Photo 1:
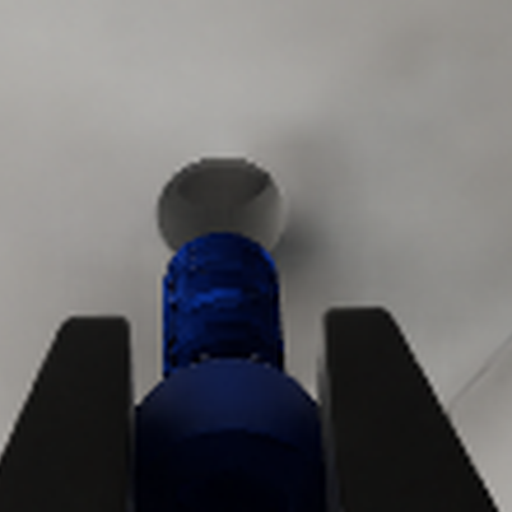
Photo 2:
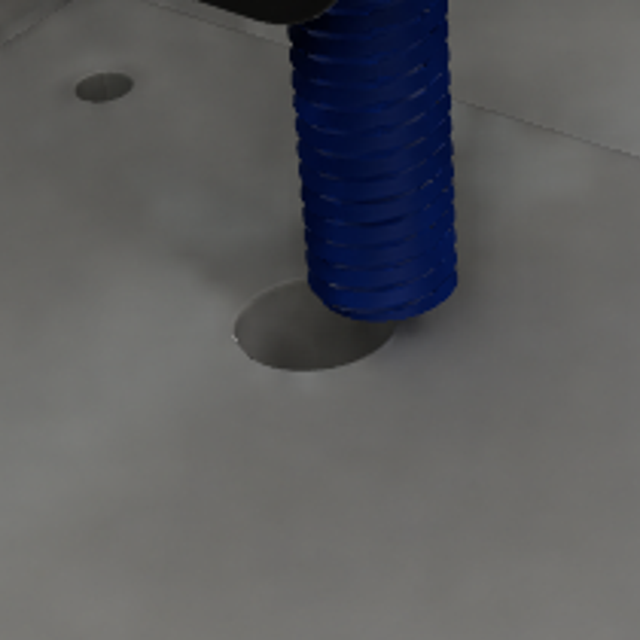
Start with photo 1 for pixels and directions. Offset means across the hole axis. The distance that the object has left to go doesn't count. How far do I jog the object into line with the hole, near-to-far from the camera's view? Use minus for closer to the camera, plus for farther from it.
-4 mm
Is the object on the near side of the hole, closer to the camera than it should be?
No
